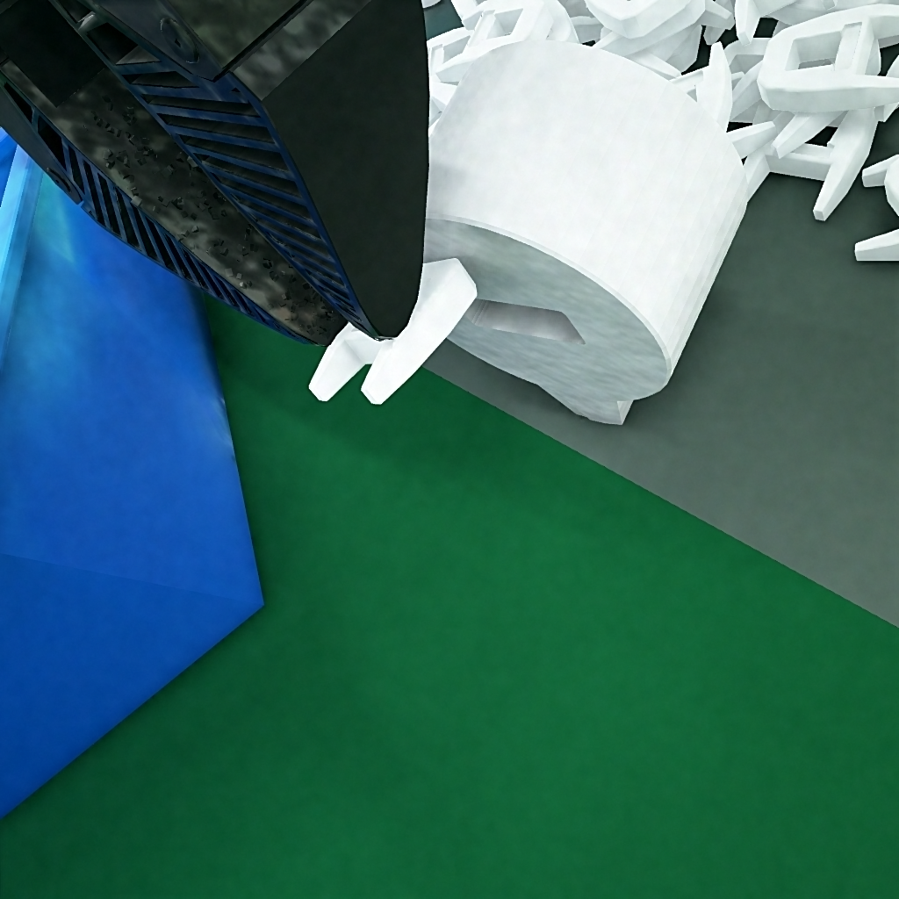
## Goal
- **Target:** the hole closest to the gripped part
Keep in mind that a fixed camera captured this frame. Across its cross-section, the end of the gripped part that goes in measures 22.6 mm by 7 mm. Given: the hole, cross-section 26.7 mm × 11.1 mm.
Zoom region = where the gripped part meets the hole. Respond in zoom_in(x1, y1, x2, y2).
zoom_in(210, 160, 690, 640)
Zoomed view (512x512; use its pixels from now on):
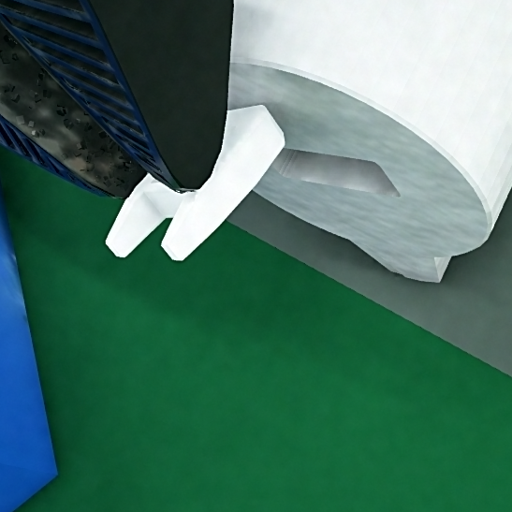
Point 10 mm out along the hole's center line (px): [301, 218]
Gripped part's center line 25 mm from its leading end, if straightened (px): [186, 251]
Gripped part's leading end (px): [255, 122]
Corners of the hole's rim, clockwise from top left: [252, 143], [376, 161], [403, 198], [282, 176]

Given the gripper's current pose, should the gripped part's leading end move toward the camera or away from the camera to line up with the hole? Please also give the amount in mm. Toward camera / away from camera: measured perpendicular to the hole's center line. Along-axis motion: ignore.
Away, 7.0 mm

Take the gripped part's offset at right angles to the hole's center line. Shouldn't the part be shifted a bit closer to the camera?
No

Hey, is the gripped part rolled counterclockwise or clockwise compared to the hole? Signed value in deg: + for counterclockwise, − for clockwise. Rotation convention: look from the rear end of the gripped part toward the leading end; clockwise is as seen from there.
18

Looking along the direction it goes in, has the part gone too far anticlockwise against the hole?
Yes

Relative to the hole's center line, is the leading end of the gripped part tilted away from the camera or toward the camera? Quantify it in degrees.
Away, 8°

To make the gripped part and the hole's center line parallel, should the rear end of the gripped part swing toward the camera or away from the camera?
Away
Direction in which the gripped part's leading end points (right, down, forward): [0.62, -0.70, 0.36]
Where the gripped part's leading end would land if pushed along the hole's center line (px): [258, 116]
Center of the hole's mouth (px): [326, 169]

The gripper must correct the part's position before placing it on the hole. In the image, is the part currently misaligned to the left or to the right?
To the left

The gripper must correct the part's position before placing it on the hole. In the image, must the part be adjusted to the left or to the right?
To the right
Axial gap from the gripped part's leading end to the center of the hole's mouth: 1.3 mm

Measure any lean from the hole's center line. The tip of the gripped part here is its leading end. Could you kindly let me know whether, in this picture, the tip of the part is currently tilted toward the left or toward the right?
The tip is tilted toward the right.

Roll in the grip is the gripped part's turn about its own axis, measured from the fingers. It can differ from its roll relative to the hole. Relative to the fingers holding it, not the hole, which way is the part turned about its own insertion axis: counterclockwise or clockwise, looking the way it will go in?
Clockwise
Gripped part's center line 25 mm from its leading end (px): [156, 223]
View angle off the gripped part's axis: 61°
